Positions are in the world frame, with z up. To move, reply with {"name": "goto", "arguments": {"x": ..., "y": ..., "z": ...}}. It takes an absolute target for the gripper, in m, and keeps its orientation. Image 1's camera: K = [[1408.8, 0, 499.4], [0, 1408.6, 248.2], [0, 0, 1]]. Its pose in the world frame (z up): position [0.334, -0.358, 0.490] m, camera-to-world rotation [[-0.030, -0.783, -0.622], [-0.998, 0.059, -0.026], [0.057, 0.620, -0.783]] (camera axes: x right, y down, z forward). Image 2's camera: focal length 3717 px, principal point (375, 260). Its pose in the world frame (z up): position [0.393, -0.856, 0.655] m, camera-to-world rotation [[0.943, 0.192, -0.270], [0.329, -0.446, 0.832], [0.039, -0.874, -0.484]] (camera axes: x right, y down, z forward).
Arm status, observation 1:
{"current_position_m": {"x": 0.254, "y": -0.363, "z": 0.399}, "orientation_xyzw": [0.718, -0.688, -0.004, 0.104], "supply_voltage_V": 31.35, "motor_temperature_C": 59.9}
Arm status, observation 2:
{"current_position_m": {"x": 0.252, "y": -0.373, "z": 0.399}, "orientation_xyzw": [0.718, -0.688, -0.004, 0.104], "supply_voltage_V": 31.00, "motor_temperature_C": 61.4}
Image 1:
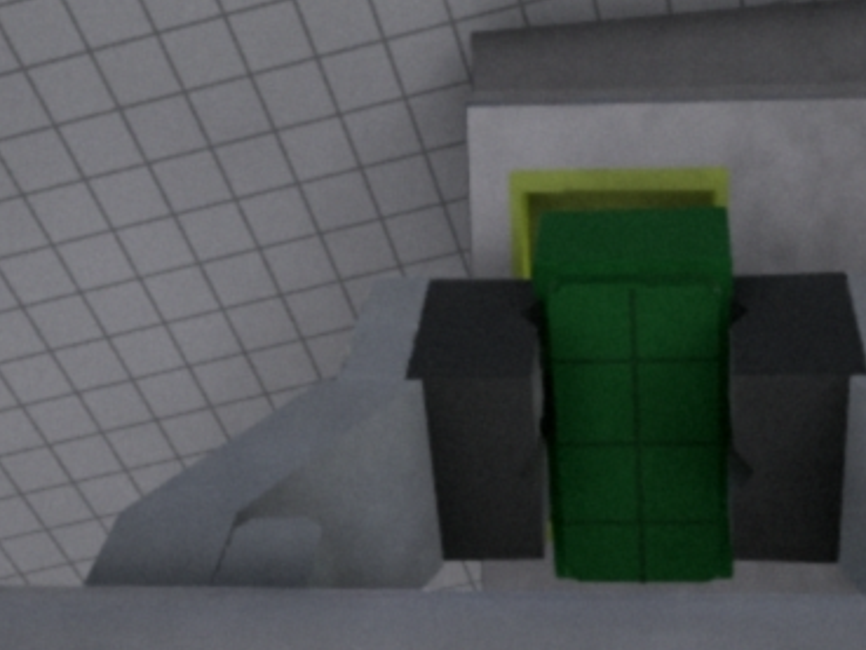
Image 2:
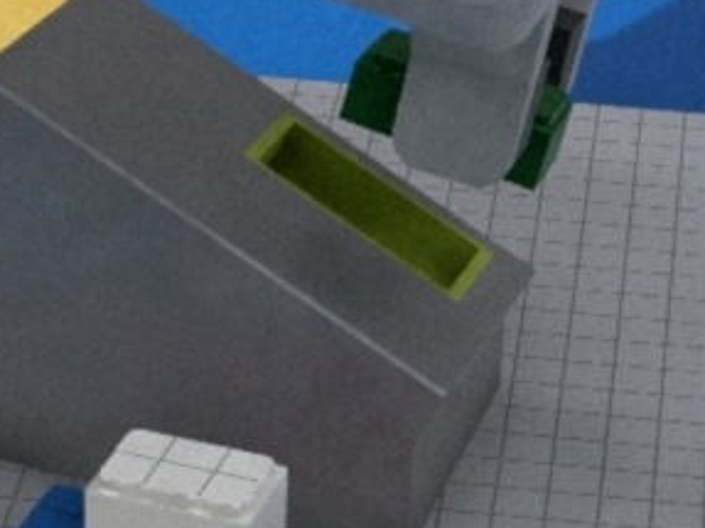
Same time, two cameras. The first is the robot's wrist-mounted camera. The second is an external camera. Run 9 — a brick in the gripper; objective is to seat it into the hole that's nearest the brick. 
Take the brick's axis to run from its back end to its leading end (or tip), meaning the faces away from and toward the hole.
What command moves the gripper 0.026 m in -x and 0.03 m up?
{"name": "goto", "arguments": {"x": 0.226, "y": -0.373, "z": 0.429}}
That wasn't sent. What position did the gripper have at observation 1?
{"x": 0.254, "y": -0.363, "z": 0.399}
